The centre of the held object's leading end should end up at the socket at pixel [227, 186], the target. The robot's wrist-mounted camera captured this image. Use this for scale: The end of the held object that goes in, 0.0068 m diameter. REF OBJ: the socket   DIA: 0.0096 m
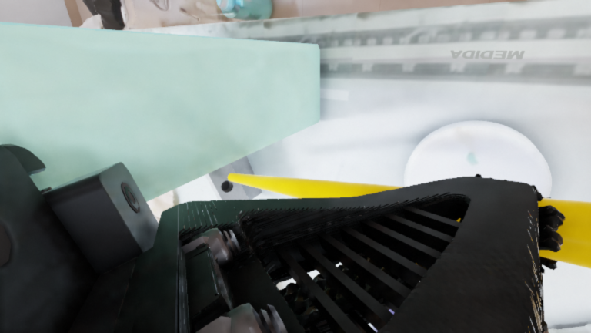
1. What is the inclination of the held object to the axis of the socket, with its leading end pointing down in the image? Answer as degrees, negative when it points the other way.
-1
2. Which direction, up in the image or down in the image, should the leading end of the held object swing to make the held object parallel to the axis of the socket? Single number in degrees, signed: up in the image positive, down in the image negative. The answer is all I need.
-1
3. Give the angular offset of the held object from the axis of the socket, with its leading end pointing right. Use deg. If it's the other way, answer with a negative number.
-12
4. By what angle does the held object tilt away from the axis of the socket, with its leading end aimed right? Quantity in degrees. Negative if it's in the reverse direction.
-12
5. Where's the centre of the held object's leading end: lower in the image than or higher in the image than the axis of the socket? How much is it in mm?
8.5 mm higher
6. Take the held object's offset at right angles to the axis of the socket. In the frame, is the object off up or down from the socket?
up
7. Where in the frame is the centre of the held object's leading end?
(231, 177)
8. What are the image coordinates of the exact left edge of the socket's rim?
(221, 186)
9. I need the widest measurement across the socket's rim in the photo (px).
12
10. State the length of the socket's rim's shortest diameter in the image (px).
12
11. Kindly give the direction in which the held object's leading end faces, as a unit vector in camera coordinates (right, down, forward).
[-0.61, -0.03, 0.79]
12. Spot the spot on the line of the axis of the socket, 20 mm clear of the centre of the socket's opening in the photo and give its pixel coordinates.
(232, 189)
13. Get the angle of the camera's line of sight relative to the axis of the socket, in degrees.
12
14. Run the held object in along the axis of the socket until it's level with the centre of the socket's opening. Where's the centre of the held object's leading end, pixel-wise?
(227, 176)
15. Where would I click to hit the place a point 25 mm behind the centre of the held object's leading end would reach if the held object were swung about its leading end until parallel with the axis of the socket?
(239, 179)
